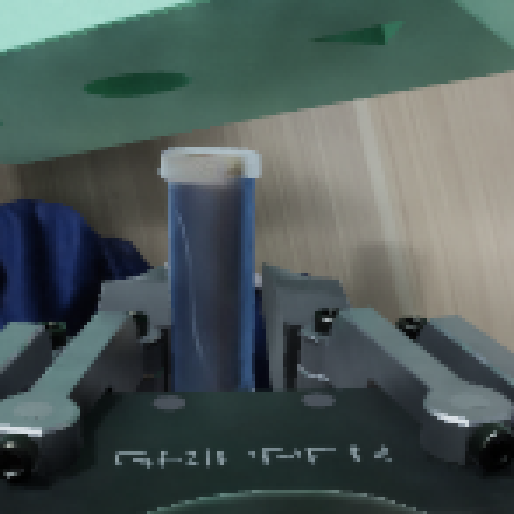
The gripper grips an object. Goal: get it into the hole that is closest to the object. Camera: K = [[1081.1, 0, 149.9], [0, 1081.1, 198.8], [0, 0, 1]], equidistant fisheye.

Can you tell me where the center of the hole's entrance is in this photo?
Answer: (137, 85)

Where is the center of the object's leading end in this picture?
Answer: (209, 150)

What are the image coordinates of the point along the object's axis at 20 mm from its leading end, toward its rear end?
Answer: (208, 246)

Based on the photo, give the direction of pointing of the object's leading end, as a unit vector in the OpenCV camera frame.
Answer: [0.01, -0.99, -0.11]

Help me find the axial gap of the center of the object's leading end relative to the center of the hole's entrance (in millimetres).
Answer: 16.3

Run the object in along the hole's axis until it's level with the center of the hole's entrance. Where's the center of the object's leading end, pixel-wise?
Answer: (201, 73)

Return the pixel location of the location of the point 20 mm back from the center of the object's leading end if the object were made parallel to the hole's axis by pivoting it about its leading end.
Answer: (220, 247)

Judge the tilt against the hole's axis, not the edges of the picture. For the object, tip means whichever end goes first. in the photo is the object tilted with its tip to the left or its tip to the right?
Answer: right

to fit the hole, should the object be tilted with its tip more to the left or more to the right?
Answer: left

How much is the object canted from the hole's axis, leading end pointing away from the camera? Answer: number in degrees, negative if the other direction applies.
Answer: -12

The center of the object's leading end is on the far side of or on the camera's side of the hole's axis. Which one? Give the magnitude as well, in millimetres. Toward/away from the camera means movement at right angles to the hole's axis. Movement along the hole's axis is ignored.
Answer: Can't tell exactly from this view: somewhere between 13.0 mm to the camera's side and 2.0 mm to the far side. A closer look or another angle would help.

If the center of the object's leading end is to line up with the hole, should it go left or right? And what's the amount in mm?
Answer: 13.7 mm left
